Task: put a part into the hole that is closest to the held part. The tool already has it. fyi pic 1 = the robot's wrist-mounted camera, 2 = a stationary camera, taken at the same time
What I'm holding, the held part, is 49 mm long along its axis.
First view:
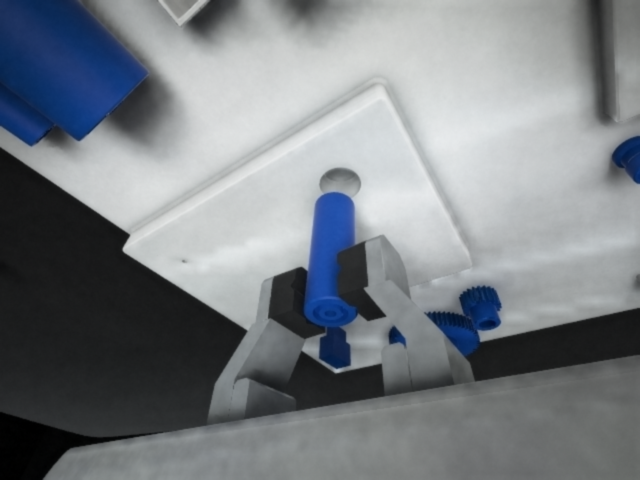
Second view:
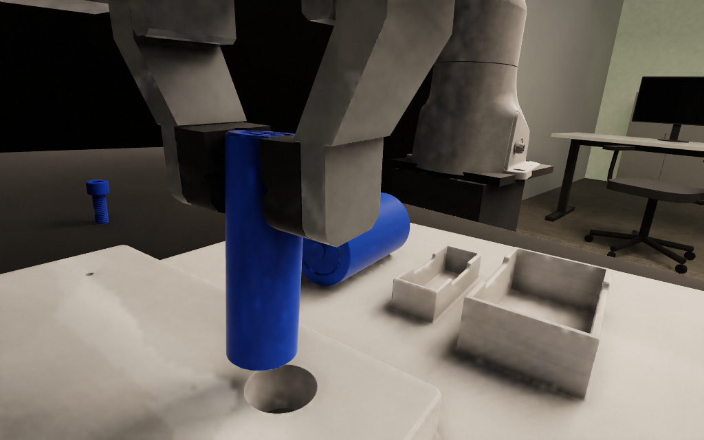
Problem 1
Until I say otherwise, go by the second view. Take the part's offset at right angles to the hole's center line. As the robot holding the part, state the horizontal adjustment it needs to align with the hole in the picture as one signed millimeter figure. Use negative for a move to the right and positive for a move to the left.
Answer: -4.3 mm
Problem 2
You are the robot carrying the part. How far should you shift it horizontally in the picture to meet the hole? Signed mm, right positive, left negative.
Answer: +4.3 mm
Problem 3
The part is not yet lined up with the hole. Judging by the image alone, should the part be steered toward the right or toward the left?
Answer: Toward the right
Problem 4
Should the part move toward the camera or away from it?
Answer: toward
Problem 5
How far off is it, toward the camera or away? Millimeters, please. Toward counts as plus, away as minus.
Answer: -1.2 mm
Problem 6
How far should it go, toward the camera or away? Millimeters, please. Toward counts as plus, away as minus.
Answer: +1.2 mm
